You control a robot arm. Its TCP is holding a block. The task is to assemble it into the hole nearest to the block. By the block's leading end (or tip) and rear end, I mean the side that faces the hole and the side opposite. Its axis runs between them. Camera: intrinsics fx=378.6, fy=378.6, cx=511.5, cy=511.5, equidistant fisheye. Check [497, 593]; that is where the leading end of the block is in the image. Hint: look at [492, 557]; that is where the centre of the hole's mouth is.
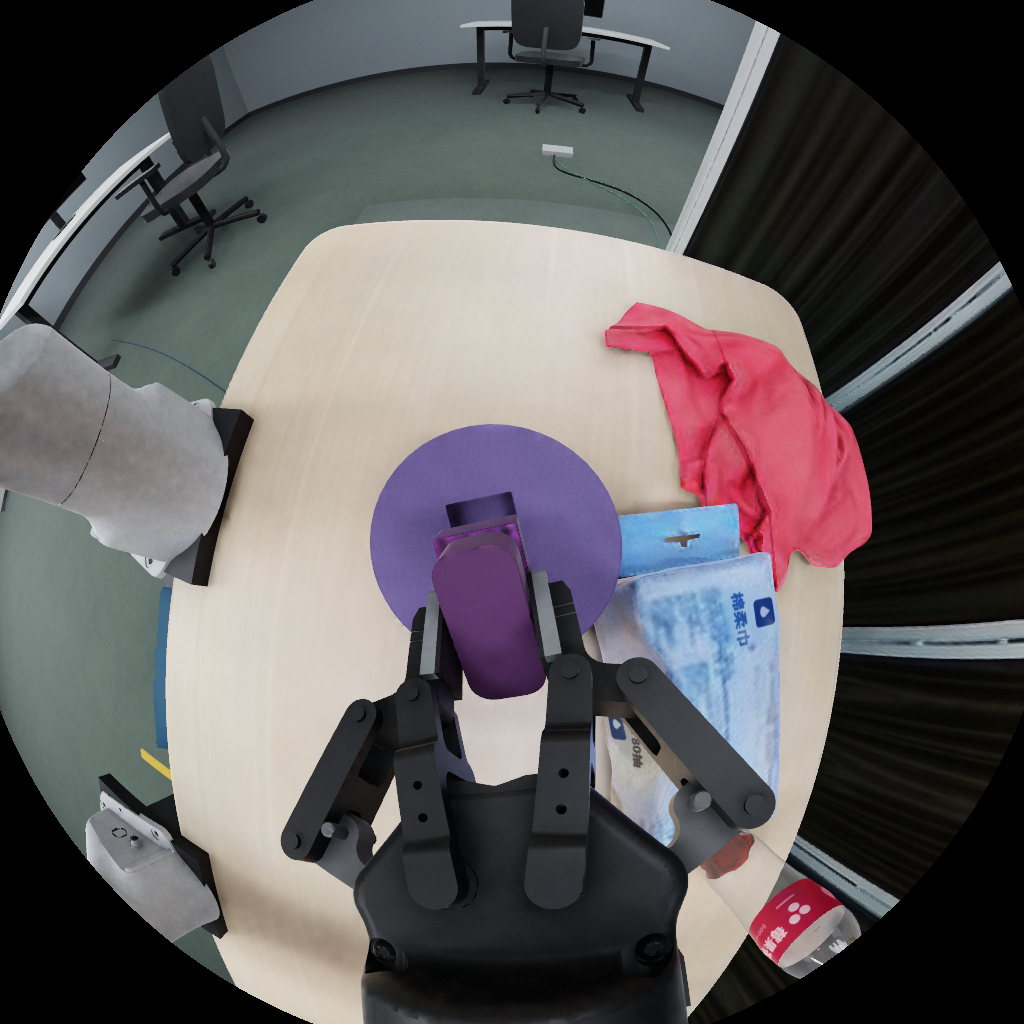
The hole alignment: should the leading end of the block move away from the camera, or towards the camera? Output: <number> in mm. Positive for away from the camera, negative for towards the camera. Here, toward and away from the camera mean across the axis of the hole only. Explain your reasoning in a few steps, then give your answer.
Leading end at [497, 593], hole at [492, 557]
Gap along the axis ≈ 51.2 mm
Pushed straight in, it lands at [504, 554]
Its miss has a component of 5.8 px towards the camera
Scale that way ≈ 1.74 px/mm
Offset = 5.8 / 1.74 = 3.3 mm
So: 3.3

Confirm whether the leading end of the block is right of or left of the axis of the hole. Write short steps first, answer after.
Leading end at [497, 593], hole at [492, 557]
Gap along the axis ≈ 51.2 mm
Pushed straight in, it lands at [504, 554]
Its miss has a component of 11.2 px right
Scale that way ≈ 1.84 px/mm
Offset = 11.2 / 1.84 = 6.1 mm
So: right
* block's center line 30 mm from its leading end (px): [491, 628]
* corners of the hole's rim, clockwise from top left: [445, 505], [511, 490], [537, 606], [475, 617]
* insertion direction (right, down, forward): [0.04, -0.20, 0.98]
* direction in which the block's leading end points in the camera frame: [0.03, -0.21, 0.98]
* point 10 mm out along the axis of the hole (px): [490, 563]
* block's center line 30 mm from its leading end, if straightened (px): [491, 628]
